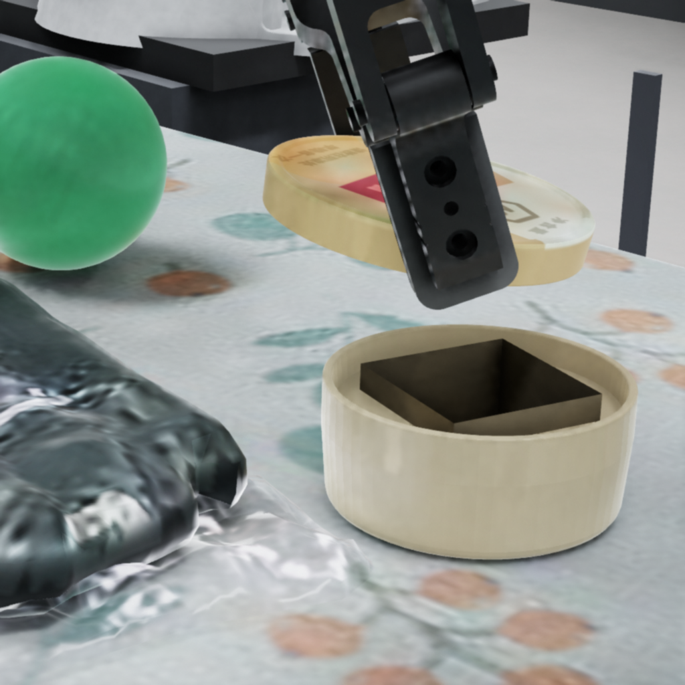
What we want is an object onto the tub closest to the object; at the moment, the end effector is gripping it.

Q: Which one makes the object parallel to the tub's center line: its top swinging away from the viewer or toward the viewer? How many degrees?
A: toward, 1 degree
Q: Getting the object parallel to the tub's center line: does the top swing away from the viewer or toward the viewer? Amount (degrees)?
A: toward, 1 degree
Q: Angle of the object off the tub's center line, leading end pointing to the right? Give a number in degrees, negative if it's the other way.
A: -9
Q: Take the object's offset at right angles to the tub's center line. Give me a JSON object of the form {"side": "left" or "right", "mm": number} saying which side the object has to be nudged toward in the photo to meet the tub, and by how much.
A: {"side": "right", "mm": 14.2}
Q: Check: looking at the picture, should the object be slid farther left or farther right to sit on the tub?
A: Farther right
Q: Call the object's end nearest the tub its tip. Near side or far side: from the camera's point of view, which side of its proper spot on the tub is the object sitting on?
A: Far side
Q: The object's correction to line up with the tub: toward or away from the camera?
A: Toward
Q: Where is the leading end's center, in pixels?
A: [423, 227]
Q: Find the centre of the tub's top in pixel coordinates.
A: [479, 377]
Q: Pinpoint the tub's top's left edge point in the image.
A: [321, 368]
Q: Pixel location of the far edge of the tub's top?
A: [480, 323]
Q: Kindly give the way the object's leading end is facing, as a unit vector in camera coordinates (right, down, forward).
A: [-0.19, 0.92, 0.34]
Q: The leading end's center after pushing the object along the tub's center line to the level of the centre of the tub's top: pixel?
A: [418, 329]
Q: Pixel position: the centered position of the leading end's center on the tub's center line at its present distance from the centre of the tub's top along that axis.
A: [486, 268]
